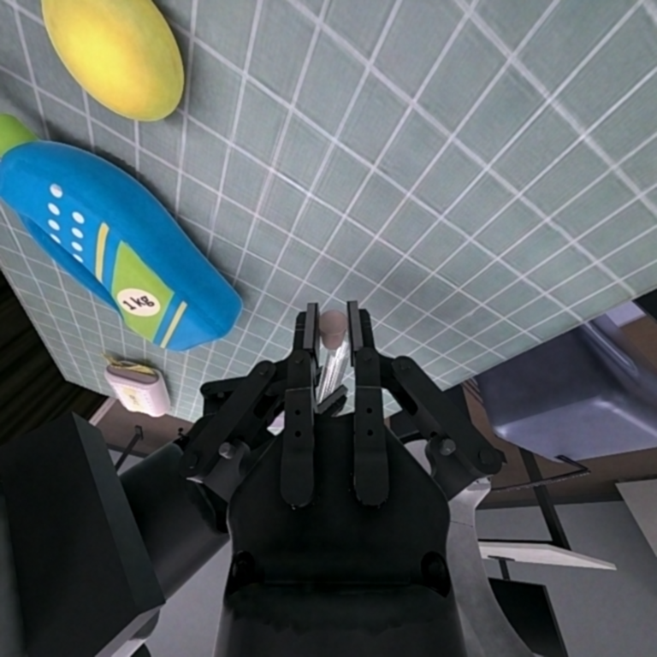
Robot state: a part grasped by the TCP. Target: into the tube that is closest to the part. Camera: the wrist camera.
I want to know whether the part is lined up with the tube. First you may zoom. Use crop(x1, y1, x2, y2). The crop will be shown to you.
crop(280, 290, 380, 390)
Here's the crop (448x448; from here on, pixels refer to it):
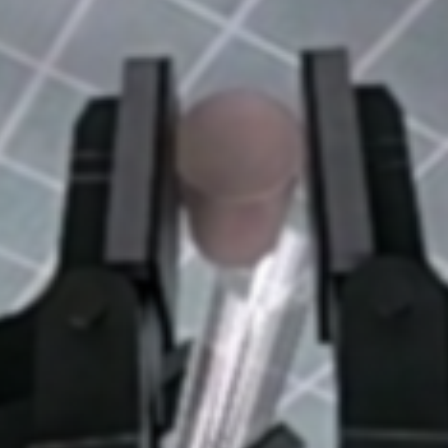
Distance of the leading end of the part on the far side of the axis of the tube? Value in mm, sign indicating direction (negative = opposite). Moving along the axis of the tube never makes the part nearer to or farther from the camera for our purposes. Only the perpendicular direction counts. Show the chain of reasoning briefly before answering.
Leading end at x=235, y=229, tube at x=267, y=262
Gap along the axis ≈ 5.5 mm
Pushed straight in, it lands at x=230, y=249
Its miss has a component of 3.3 px away from the camera
Scale that way ≈ 4.57 px/mm
Offset = 3.3 / 4.57 = 0.7 mm
Answer: 0.7
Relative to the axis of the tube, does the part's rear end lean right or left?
Left
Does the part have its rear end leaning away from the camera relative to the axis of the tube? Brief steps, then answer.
Leading end at x=235, y=229
20 mm back along its center line: x=237, y=168
If it were straight, that would be at x=254, y=148
The difference has a component of 21.0 px toward the camera
At about 4.73 px/mm, that's 21.0 / 4.73 = 4.4 mm
Its rear end leans asin(4.4 / 20) = 13° that way, so its leading end points away from the camera
Answer: No
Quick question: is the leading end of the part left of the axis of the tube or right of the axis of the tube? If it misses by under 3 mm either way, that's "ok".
Left
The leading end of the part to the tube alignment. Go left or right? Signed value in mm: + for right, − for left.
6.6
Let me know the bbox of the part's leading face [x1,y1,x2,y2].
[189, 189, 281, 271]
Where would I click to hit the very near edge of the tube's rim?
x=258, y=301
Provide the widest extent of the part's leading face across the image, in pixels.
93
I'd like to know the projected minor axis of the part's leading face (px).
82
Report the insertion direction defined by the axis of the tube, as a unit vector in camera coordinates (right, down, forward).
[-0.13, 0.66, 0.74]
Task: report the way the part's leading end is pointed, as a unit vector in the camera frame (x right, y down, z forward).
[0.00, 0.51, 0.86]
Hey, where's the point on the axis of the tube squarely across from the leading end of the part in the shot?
x=272, y=242
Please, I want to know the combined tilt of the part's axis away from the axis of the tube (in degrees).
14
